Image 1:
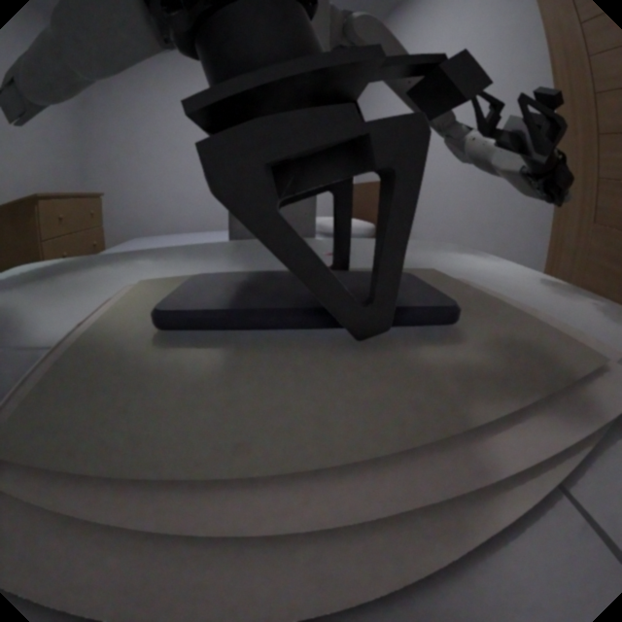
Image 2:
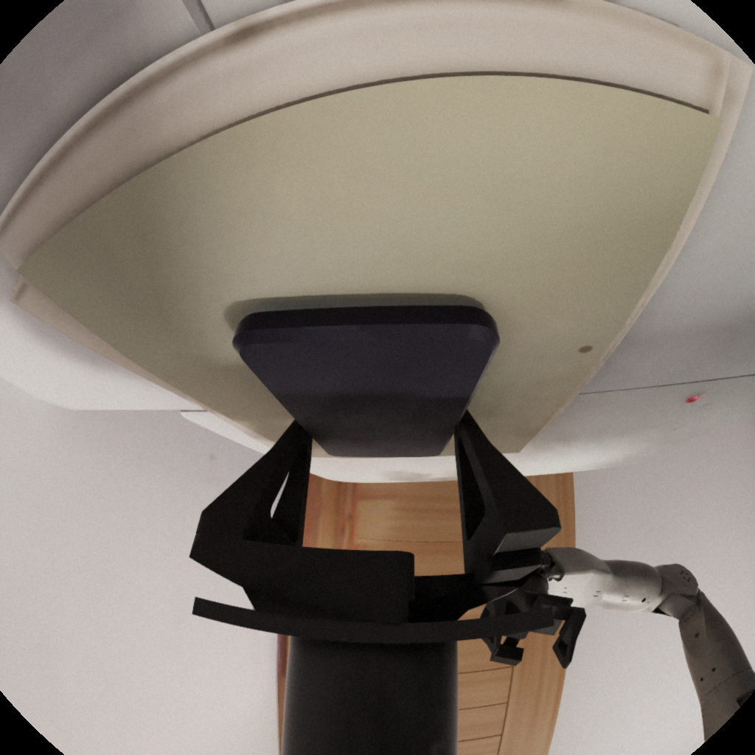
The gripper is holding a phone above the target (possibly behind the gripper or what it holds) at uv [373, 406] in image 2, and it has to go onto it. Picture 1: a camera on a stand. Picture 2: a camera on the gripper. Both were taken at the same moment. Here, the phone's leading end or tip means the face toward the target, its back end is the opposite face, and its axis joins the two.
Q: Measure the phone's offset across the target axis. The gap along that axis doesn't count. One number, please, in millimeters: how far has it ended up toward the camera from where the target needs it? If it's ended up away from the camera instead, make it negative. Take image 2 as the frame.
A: +13 mm
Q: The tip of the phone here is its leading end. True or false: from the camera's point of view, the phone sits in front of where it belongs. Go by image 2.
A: True
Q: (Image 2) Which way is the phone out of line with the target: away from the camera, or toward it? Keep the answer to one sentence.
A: It is out of line toward the camera.
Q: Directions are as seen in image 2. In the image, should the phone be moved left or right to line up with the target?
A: Left
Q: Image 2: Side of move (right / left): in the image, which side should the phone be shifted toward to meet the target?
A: Left
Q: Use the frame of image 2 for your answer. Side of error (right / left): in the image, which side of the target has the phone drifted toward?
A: Right
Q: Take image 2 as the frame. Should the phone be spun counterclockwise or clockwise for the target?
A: Counterclockwise
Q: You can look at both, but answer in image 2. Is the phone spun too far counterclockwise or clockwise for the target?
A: Clockwise
